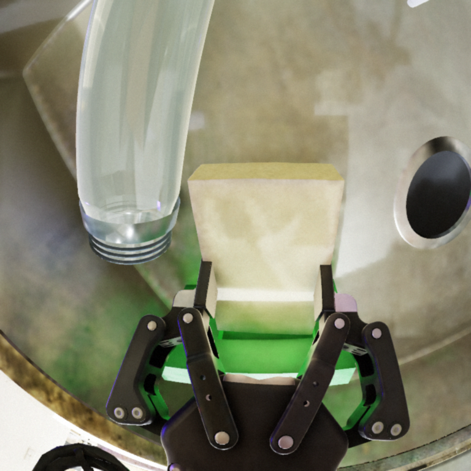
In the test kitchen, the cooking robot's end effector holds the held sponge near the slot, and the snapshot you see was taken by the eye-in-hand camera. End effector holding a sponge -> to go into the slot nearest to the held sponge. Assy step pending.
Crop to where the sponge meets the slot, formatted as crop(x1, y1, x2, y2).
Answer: crop(130, 100, 410, 380)
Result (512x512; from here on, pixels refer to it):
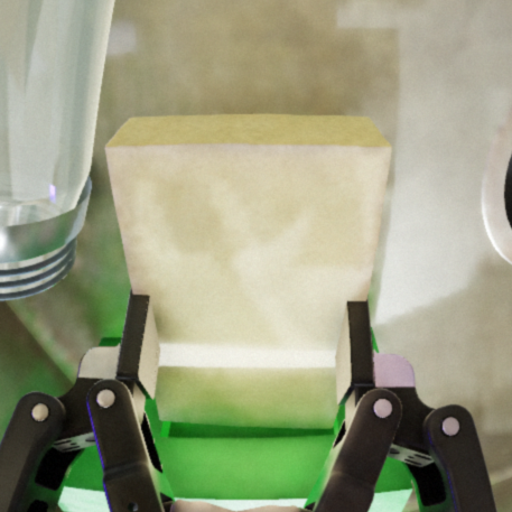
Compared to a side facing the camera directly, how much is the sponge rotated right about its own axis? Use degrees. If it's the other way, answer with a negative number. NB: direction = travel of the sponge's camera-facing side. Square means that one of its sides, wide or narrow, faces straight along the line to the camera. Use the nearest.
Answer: -1
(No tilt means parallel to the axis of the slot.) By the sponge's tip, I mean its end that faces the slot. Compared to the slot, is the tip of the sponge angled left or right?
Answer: Left.
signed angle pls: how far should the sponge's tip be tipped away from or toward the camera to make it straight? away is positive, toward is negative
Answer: -4°
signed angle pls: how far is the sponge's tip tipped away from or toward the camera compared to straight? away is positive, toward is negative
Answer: +4°
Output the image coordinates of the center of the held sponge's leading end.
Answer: x=247, y=403
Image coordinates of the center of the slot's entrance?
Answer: x=249, y=411
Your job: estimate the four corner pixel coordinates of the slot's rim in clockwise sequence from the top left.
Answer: x=170, y=388, x=332, y=384, x=339, y=434, x=159, y=437
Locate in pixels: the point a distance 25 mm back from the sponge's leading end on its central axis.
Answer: x=248, y=362
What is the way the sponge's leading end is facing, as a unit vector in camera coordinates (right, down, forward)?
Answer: [0.07, 0.83, 0.55]
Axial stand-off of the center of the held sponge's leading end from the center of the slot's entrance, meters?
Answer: 0.006 m
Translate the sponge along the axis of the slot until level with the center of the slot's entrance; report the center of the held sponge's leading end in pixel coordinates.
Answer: x=248, y=412
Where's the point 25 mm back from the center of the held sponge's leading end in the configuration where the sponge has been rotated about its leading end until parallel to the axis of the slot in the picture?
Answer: x=243, y=359
